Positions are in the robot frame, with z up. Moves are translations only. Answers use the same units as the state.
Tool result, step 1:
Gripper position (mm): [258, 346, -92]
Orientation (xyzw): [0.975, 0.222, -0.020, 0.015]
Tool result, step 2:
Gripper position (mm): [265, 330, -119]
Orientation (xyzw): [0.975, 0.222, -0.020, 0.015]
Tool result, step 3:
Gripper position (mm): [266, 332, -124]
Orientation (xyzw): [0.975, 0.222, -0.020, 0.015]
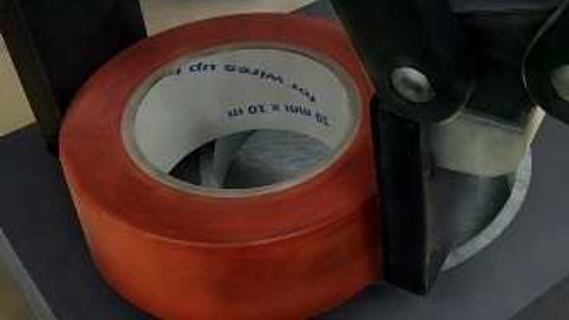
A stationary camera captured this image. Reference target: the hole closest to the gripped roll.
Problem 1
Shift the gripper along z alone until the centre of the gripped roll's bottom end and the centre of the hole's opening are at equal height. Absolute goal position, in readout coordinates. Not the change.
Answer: [266, 332, -127]

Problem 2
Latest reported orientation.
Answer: [0.975, 0.222, -0.020, 0.015]
